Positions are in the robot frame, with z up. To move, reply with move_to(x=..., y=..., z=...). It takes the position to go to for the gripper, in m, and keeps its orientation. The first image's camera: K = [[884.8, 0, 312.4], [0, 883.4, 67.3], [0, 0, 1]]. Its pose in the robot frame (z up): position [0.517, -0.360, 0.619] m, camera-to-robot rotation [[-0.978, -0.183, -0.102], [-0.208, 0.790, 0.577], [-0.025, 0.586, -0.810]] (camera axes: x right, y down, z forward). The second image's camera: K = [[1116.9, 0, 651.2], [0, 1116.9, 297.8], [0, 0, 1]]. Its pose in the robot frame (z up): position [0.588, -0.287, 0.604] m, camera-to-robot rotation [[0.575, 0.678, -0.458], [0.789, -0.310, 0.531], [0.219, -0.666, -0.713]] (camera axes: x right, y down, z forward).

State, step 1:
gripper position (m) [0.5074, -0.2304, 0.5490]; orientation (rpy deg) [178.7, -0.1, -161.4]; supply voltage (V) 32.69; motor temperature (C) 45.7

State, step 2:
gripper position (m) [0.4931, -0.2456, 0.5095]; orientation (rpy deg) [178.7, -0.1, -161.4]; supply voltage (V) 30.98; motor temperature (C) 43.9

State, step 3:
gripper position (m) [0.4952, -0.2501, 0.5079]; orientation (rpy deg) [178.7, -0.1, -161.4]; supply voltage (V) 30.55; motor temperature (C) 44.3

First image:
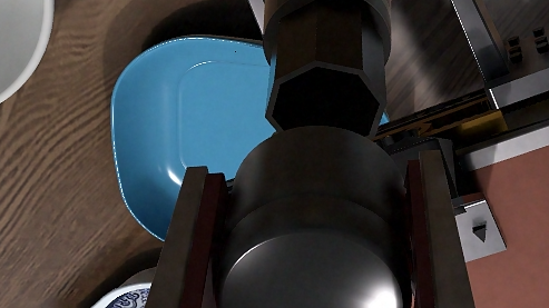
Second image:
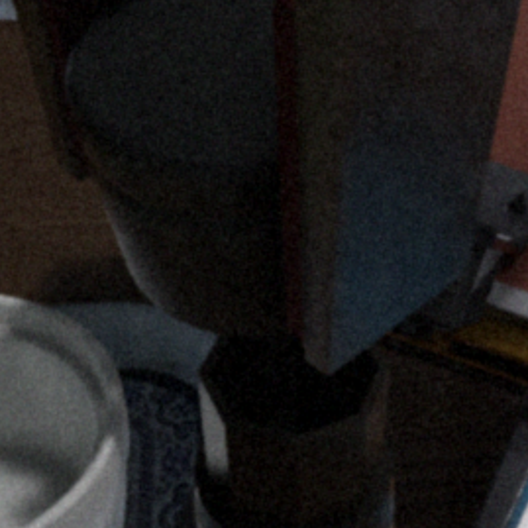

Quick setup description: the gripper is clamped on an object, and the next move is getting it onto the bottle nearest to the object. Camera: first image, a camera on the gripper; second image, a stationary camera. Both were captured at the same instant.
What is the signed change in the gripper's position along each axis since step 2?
[0.0021, -0.0045, -0.0016]
